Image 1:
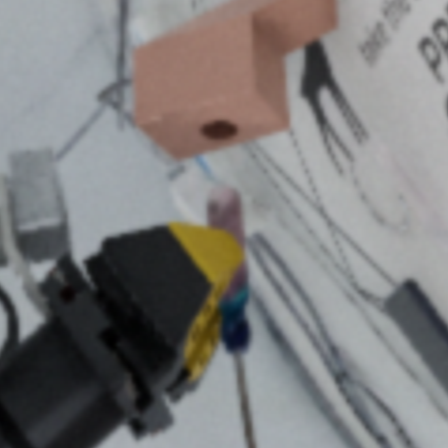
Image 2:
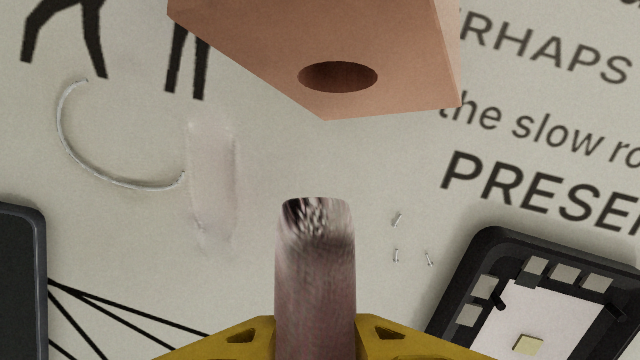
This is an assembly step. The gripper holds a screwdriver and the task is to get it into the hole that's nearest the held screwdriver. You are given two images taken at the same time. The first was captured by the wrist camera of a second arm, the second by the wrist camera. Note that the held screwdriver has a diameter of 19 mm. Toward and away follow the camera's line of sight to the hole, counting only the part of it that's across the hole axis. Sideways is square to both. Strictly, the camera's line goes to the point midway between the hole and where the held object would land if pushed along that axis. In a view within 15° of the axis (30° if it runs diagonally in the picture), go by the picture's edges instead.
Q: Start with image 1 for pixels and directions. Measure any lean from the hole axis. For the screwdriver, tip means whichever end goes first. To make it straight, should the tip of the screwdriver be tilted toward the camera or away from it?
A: The tip should be tilted 2° toward the camera.
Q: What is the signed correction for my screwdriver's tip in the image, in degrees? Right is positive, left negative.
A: -3°
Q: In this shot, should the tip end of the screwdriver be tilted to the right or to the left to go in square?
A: It should be tilted to the left.
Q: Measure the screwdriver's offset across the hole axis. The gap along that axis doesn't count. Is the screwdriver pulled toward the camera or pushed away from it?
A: pushed
